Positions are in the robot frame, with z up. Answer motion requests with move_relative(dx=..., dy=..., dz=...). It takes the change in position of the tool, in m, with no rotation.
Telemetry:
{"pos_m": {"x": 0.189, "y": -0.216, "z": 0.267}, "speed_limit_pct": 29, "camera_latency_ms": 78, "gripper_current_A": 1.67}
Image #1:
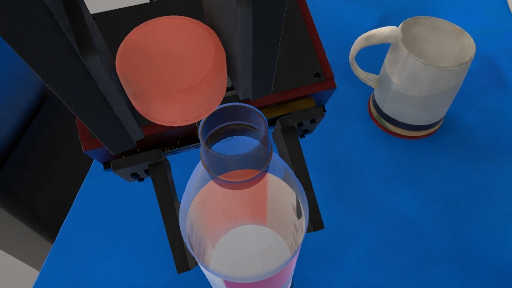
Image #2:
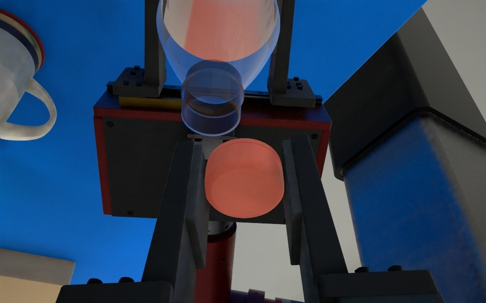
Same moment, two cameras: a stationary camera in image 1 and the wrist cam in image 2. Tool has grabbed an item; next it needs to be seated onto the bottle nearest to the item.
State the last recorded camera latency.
78 ms

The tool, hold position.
move_relative(dx=0.000, dy=0.000, dz=0.000)
